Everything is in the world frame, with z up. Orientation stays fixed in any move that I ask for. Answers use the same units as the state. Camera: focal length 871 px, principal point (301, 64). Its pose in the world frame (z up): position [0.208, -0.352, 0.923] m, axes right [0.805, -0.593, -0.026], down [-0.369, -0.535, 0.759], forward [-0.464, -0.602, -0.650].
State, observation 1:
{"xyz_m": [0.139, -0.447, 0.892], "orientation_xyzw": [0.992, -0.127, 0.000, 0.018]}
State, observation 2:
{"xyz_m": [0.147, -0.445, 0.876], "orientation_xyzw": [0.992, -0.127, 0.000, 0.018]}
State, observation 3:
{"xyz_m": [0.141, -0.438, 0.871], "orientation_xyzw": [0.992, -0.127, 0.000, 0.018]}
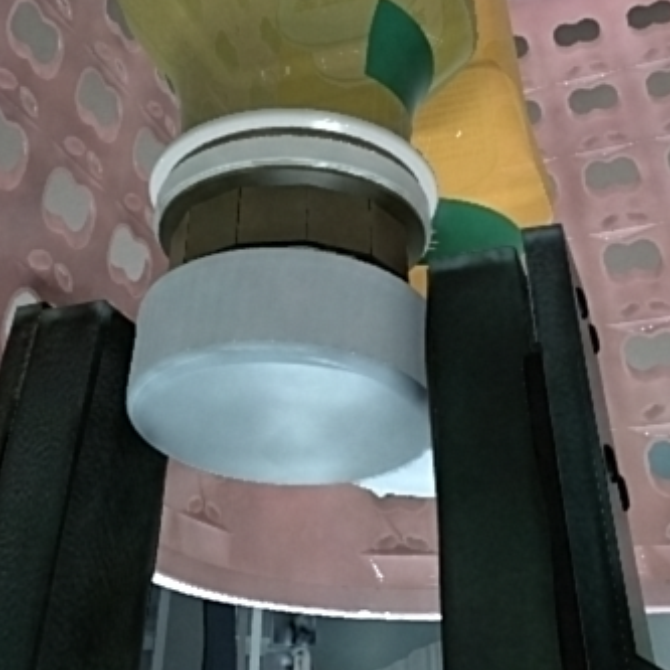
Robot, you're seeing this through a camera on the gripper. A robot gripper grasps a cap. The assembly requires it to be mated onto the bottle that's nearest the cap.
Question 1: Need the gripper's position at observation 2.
[0.147, -0.445, 0.876]
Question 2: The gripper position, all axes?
[0.141, -0.438, 0.871]
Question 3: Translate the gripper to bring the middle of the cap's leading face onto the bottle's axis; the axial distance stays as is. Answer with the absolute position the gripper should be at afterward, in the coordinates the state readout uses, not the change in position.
[0.140, -0.439, 0.871]
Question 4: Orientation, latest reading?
[0.992, -0.127, 0.000, 0.018]
